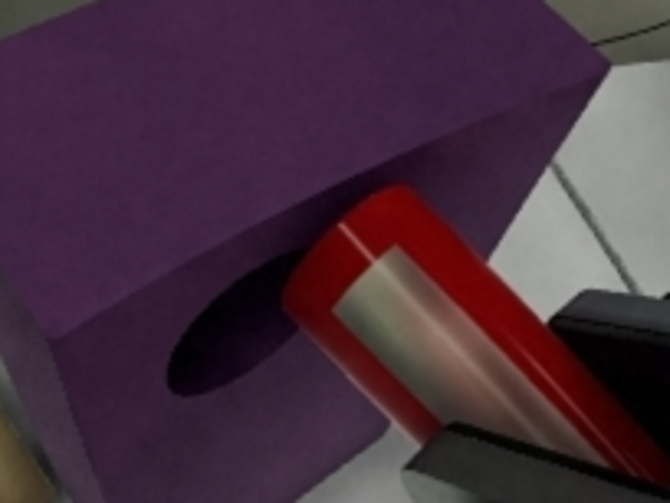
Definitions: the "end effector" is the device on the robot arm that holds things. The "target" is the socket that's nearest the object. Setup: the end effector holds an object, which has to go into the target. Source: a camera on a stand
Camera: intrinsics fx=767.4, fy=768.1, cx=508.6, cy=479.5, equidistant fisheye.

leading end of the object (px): [345, 246]
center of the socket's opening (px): [253, 324]
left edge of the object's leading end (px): [281, 307]
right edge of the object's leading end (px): [408, 189]
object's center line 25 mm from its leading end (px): [534, 439]
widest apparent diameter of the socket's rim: 214 px
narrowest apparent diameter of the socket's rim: 79 px
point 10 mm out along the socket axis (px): [316, 400]
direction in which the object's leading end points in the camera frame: [-0.70, -0.71, -0.09]
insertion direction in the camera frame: [-0.65, -0.76, 0.01]
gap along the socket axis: 0.13 cm
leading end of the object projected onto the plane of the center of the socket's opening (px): [336, 237]
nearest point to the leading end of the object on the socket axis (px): [261, 334]
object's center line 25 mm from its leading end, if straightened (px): [523, 450]
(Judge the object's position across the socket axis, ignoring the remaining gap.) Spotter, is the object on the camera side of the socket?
Yes
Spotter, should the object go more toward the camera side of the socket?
No
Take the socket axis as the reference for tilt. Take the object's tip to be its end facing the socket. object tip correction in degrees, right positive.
4
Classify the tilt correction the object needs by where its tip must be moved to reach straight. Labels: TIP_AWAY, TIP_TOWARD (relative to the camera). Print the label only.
TIP_AWAY
